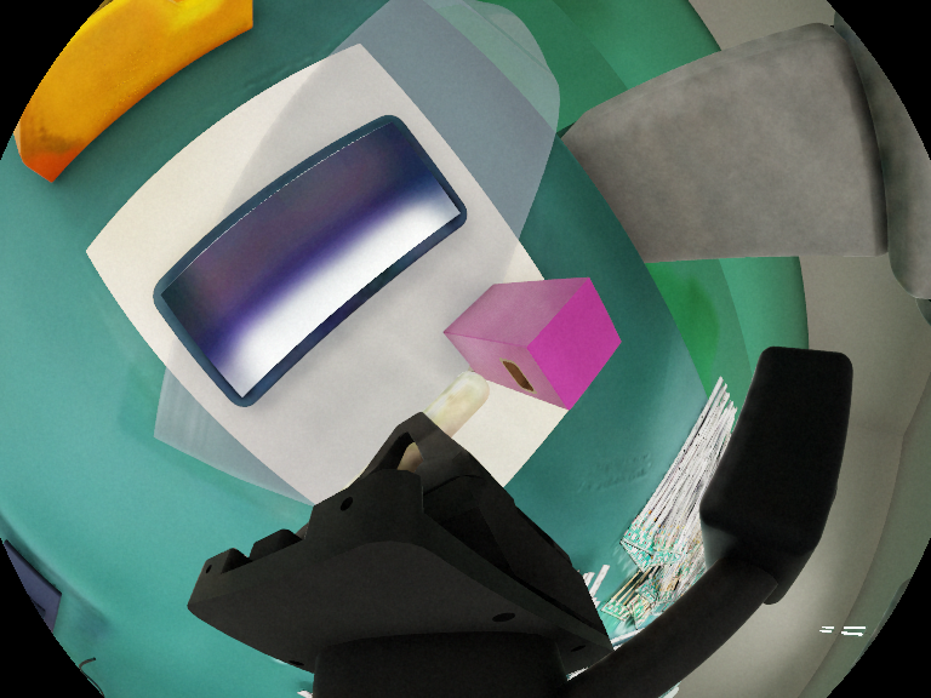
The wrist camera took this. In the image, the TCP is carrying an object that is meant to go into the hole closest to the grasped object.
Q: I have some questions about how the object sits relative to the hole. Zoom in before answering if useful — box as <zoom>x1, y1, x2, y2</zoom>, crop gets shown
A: <zoom>360, 270, 570, 480</zoom>
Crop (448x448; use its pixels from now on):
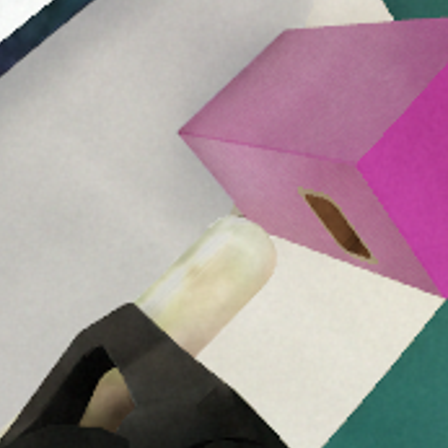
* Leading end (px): (260, 232)
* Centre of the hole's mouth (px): (337, 226)
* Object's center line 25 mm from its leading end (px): (180, 313)
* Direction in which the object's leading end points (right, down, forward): [0.68, -0.65, 0.32]
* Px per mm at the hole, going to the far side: 1.4
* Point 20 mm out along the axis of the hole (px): (278, 292)
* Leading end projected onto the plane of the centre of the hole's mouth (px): (300, 191)
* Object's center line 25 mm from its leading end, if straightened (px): (181, 315)
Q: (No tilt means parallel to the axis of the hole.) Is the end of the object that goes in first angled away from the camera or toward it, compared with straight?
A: away
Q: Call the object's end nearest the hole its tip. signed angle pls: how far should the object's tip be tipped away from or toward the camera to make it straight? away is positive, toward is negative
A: -3.8°
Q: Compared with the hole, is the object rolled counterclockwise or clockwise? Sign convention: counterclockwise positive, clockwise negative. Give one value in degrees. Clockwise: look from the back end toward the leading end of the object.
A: -7.0
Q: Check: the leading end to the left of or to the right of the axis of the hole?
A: Left
